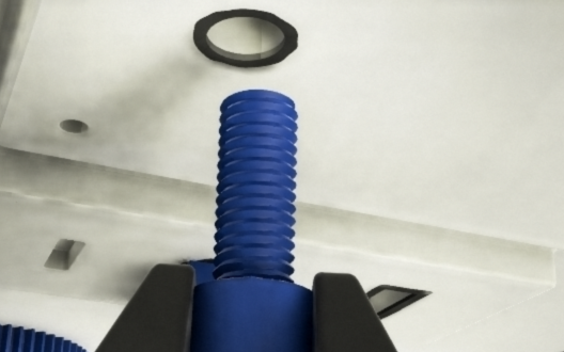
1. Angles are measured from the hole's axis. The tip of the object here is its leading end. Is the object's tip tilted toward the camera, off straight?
Yes.

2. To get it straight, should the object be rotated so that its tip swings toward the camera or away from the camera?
Away from the camera

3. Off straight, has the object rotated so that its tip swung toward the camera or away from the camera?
Toward the camera

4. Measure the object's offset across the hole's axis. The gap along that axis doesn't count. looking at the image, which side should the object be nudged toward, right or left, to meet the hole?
left

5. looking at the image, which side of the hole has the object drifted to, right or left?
right

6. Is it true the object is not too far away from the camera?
Yes

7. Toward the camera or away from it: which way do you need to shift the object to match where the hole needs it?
Away

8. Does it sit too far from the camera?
No.
